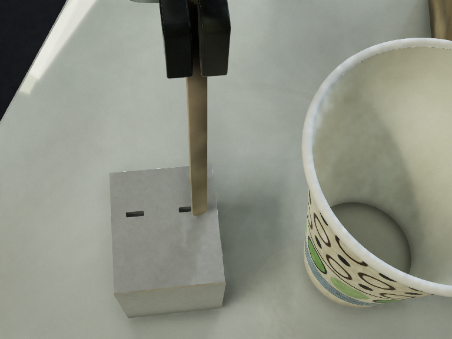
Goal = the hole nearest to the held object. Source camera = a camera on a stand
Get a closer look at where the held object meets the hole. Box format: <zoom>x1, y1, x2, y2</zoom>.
<zoom>150, 170, 250, 270</zoom>
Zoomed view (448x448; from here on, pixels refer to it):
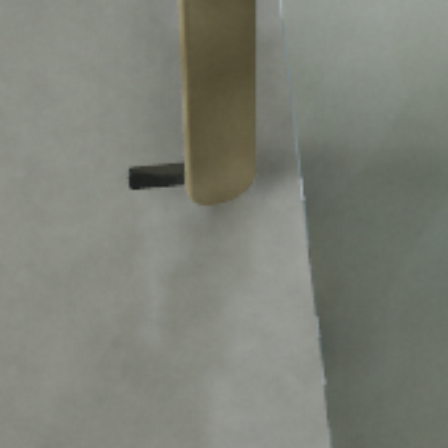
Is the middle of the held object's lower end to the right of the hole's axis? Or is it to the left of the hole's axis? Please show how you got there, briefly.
Lower end at (221,197), hole at (168,175)
Gap along the axis ≈ 0.6 mm
Pushed straight in, it lands at (221,200)
Its miss has a component of 52.1 px to the right
Scale that way ≈ 11.11 px/mm
Offset = 52.1 / 11.11 = 4.7 mm
So: right
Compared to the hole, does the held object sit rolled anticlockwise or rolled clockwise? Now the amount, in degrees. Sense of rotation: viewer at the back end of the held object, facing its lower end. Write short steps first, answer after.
Across its lower end, its midline runs from (192,206) to (250,188)
Matched to the hole, that would run from (190,200) to (251,194)
So it's rolled about 14° anticlockwise
So: 14 degrees anticlockwise
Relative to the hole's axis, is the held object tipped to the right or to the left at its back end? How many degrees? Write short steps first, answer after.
Lower end at (221,197)
20 mm back along its center line: (218,75)
If it were straight, that would be at (221,115)
The difference has a component of 1.9 px to the left
At about 12.03 px/mm, that's 1.9 / 12.03 = 0.2 mm
Its back end leans asin(0.2 / 20) = 1° that way, so its lower end points to the right
So: 1 degree left
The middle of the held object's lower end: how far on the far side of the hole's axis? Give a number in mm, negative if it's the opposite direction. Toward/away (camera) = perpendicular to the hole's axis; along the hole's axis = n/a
-2.5
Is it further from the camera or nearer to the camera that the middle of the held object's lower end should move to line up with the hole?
further
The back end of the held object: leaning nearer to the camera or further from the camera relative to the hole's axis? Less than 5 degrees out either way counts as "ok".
further
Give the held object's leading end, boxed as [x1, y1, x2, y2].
[191, 184, 251, 211]
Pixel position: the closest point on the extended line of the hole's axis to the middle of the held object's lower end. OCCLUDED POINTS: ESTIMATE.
(168,172)
